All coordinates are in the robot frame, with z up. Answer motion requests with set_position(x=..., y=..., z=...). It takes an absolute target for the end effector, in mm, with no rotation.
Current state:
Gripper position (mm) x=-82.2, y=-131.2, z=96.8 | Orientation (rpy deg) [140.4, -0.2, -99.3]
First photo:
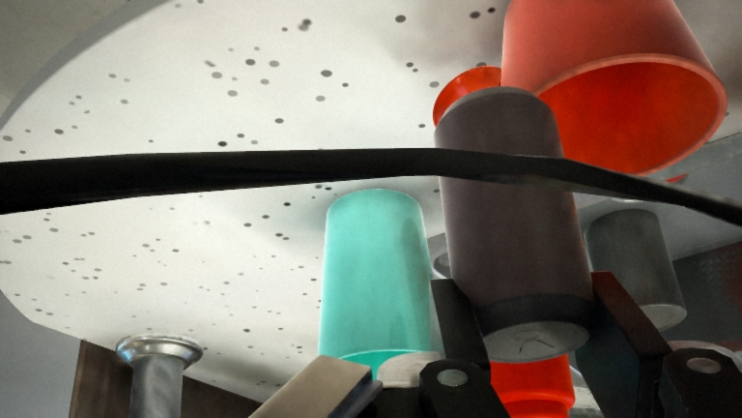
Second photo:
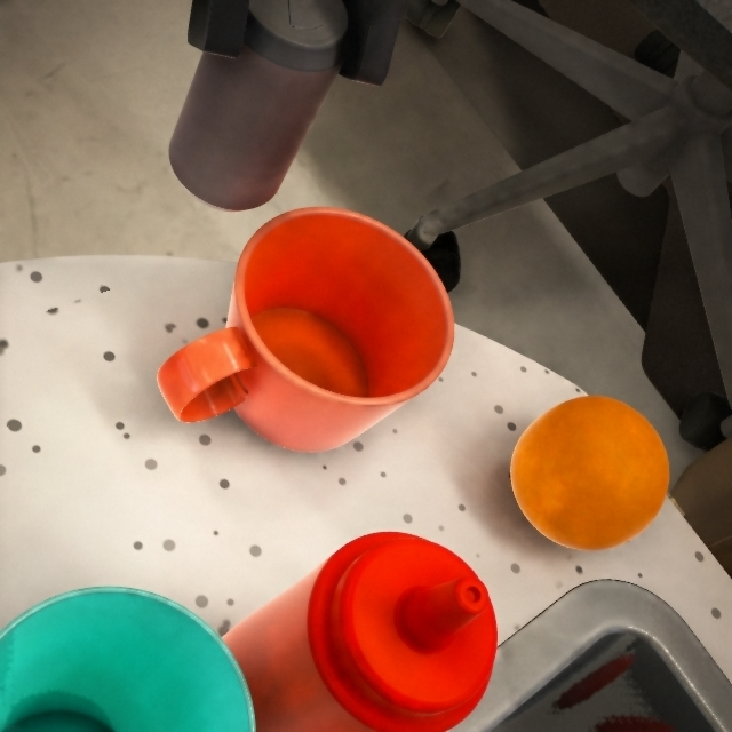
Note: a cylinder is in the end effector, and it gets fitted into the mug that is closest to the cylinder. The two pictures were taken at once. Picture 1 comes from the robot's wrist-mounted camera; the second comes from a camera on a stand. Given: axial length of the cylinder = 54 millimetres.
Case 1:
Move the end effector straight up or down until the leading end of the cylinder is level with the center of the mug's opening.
set_position(x=-82.2, y=-131.2, z=84.6)
